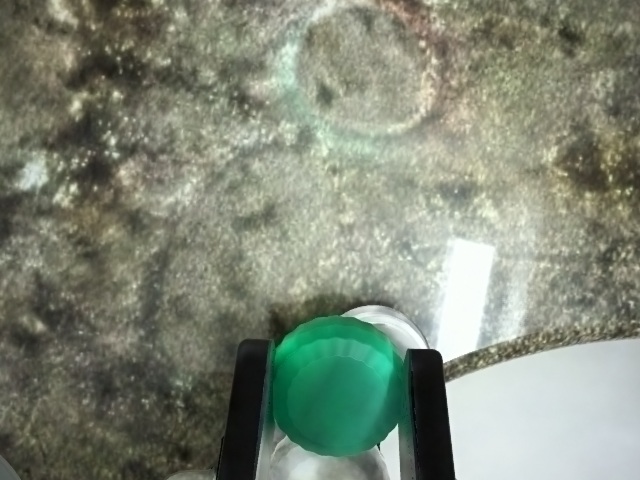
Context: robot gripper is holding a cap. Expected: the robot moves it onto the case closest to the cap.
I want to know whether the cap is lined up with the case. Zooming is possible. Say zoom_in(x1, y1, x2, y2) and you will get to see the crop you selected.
zoom_in(200, 180, 500, 480)
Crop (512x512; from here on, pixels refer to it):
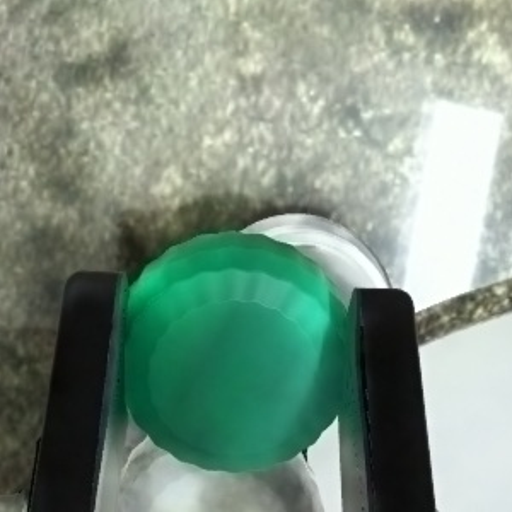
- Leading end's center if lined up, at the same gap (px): [307, 338]
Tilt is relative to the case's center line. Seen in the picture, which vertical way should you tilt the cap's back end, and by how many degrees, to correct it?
Up, 14°
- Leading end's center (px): [232, 339]
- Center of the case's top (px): [301, 325]
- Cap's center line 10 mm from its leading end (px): [234, 378]
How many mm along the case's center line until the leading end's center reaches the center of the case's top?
Unclear when looking along the axis: about 5 to 20 mm. A side view would help.
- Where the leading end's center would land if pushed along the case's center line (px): [231, 326]
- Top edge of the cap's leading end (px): [233, 229]
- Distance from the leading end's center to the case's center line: 10.1 mm
